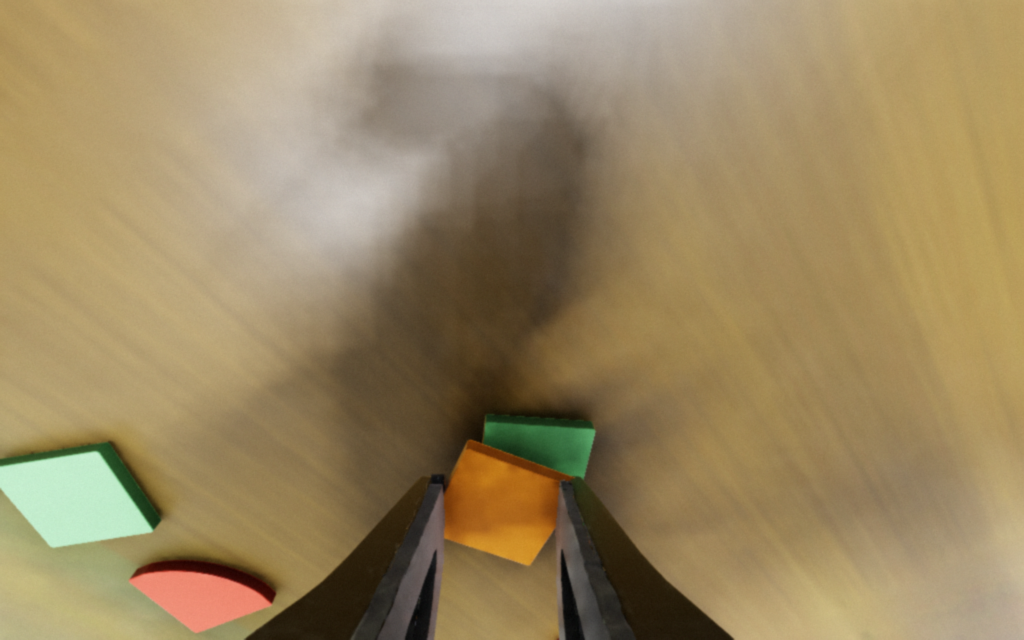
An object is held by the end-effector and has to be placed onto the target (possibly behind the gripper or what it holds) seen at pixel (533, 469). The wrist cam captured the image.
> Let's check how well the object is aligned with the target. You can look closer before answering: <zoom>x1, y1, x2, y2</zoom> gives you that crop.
<zoom>320, 330, 620, 630</zoom>
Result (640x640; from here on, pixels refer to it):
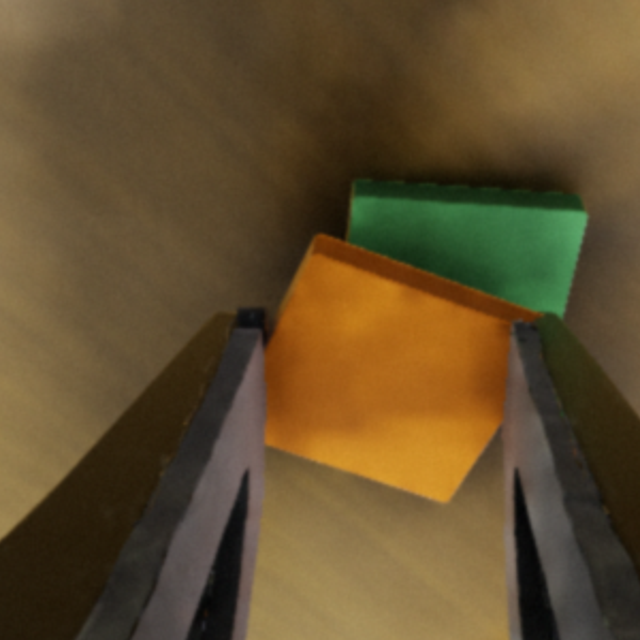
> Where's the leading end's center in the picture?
(386, 362)
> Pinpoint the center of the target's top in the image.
(455, 297)
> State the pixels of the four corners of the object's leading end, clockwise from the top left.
(317, 231), (552, 316), (446, 477), (229, 405)
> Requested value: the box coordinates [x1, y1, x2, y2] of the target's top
[330, 197, 590, 386]
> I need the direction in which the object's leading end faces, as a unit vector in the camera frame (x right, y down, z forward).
[0.02, -0.41, 0.91]
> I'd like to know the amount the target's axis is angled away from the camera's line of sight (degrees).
44
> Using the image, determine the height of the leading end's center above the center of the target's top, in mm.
8.1
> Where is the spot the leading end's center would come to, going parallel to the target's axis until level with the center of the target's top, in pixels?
(383, 303)
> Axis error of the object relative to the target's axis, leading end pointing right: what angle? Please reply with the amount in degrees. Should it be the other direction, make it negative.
+5
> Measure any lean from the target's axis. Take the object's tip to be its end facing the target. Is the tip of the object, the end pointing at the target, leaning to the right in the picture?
Yes
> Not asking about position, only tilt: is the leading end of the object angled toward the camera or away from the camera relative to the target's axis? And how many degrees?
1° away
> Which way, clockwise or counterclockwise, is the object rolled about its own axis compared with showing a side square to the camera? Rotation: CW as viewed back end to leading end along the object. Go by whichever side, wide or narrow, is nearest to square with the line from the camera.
clockwise
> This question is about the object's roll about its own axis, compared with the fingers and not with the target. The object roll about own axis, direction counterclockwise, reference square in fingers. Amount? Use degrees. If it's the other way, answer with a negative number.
-22
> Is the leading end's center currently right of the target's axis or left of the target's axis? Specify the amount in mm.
7.8 mm left
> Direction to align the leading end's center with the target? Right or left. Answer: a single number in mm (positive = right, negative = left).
+7.8
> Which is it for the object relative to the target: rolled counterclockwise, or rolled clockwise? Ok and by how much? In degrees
17° clockwise
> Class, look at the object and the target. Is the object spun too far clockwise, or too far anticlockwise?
clockwise
